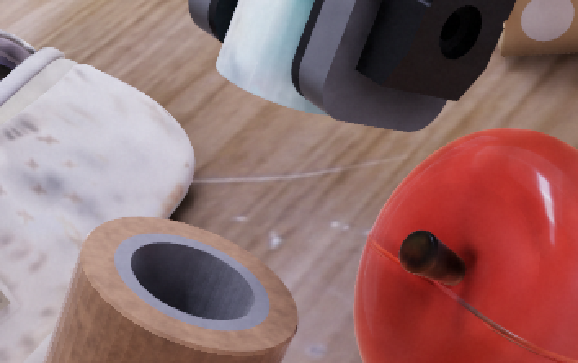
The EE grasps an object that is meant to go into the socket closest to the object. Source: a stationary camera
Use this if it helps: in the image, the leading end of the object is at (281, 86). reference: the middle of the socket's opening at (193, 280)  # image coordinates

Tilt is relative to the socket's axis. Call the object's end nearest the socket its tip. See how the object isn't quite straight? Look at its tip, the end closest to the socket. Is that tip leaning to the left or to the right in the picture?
Right

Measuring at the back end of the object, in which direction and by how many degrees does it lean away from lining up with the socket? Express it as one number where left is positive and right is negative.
+4°

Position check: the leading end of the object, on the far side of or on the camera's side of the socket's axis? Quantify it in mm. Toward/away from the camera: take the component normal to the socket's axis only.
Camera's side, 0.9 mm

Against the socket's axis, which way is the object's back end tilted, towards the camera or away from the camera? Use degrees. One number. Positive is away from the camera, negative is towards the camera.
+5

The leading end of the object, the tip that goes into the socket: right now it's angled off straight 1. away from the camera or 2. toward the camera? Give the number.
2

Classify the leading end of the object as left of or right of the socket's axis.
Right

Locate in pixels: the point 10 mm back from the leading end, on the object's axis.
(306, 13)

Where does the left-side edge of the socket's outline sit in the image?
(132, 254)

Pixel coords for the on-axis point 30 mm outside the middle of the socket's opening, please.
(266, 100)

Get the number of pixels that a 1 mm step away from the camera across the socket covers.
3.3

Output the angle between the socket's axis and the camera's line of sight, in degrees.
61 degrees

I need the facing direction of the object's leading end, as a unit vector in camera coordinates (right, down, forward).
[-0.32, 0.83, 0.46]

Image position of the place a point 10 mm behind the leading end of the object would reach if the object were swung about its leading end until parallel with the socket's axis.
(310, 16)

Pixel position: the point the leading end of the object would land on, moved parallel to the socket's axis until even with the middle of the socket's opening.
(200, 286)

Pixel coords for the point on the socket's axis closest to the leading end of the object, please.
(274, 81)

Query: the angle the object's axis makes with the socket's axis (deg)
7 degrees
